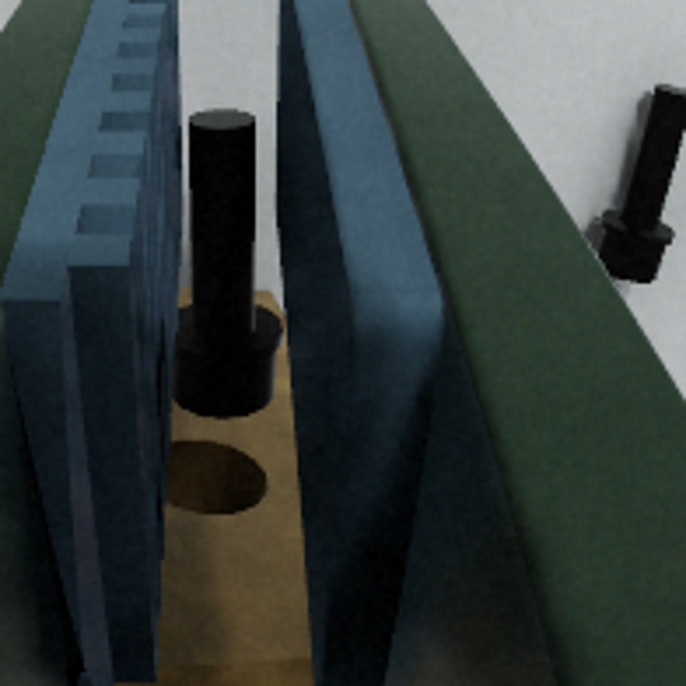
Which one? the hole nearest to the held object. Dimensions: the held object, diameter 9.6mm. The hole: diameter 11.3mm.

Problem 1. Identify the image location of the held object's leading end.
(223,391)
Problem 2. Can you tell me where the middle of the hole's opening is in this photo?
(205,475)
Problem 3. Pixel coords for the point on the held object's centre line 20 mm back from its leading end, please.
(222,157)
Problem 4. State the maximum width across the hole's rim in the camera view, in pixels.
126 px
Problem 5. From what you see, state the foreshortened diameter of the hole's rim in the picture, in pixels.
73 px
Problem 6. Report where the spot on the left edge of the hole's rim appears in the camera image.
(141,463)
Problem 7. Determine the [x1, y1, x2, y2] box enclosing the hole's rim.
[141, 440, 267, 514]
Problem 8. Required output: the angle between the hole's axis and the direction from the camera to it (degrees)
54°
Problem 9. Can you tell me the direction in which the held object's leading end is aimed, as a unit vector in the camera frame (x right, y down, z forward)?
[0.01, 0.96, 0.28]
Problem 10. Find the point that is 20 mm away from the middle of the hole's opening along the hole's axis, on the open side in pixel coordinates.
(242,273)
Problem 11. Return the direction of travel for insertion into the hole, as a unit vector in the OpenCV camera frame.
[-0.14, 0.95, 0.28]
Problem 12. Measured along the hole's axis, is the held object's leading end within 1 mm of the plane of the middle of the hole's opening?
No
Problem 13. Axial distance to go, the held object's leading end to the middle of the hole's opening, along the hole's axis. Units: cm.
1.04 cm
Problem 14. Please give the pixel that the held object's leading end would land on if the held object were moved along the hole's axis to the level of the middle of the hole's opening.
(204,492)
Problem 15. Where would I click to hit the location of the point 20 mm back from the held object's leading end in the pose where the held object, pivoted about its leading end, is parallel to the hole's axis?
(264,160)
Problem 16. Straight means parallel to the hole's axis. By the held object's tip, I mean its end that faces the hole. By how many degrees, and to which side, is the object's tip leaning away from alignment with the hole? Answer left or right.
9 degrees, right
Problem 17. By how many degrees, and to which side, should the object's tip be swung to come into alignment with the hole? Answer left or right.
9 degrees, left
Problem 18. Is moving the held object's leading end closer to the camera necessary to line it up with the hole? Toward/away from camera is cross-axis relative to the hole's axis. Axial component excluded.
No
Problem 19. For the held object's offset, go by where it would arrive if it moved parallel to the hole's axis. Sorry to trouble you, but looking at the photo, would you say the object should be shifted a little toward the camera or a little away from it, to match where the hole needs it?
away
